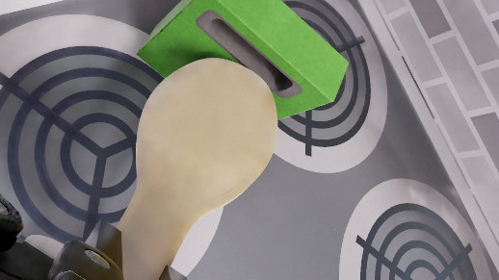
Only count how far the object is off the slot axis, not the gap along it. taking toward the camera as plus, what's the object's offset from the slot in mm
-7 mm
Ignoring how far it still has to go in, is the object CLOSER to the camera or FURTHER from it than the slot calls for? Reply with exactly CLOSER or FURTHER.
FURTHER
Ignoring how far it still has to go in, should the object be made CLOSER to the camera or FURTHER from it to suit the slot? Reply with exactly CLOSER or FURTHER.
CLOSER
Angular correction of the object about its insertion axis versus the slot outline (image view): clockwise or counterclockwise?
clockwise
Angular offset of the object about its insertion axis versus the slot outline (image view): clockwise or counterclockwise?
counterclockwise
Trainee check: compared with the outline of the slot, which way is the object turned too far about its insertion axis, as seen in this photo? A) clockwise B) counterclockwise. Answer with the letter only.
B
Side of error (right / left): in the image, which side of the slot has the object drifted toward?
Left
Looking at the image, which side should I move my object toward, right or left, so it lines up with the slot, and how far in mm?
Right, 1 mm
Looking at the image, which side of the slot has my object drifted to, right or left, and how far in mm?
Left, 1 mm
